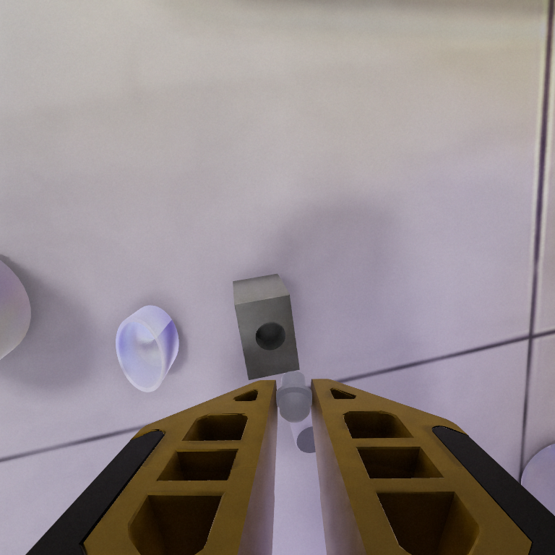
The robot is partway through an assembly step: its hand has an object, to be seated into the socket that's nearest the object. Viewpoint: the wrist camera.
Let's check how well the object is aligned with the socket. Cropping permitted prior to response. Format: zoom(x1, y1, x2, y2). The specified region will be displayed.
zoom(150, 260, 320, 430)
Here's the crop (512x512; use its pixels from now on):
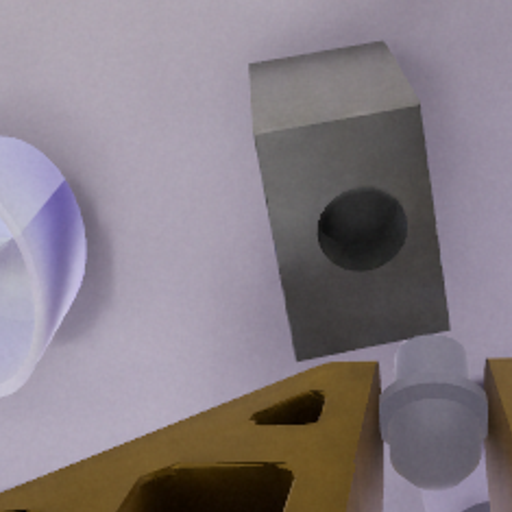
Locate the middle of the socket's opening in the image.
(362, 229)
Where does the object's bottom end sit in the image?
(431, 360)
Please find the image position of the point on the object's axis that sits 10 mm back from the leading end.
(434, 447)
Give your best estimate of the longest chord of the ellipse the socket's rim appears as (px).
91
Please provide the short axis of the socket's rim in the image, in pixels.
82
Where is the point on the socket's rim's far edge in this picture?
(375, 268)
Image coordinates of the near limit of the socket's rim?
(349, 189)
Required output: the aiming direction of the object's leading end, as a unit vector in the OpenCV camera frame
[0.01, -0.53, 0.85]
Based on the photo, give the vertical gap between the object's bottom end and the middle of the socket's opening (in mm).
31
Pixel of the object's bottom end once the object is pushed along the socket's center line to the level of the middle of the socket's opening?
(385, 228)
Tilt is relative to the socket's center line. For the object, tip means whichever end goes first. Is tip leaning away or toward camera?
toward
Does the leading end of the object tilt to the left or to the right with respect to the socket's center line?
right
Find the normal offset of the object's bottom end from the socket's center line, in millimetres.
3
